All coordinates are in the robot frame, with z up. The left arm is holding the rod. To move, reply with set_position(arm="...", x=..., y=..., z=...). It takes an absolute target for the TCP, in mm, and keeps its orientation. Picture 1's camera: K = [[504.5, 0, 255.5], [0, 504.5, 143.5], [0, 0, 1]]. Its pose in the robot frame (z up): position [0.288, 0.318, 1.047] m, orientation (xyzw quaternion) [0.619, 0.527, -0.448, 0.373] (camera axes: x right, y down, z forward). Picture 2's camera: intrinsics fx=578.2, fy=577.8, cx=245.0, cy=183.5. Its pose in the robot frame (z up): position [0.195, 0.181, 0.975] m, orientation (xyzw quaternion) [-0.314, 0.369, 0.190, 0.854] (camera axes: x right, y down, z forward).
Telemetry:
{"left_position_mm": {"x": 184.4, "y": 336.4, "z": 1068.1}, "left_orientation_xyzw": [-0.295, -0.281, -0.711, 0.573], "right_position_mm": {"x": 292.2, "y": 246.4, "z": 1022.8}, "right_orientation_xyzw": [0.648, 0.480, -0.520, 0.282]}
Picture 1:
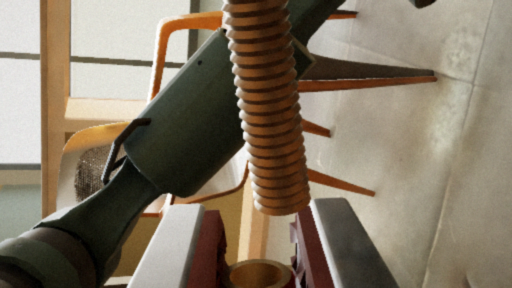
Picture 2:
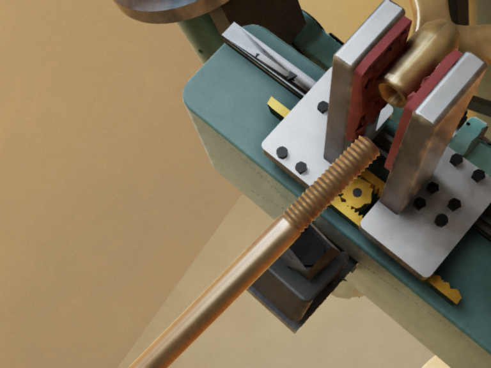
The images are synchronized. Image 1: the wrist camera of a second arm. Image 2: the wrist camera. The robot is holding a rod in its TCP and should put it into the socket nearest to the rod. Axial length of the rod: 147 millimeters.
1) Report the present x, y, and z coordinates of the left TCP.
{"x": 184.4, "y": 336.4, "z": 1068.1}
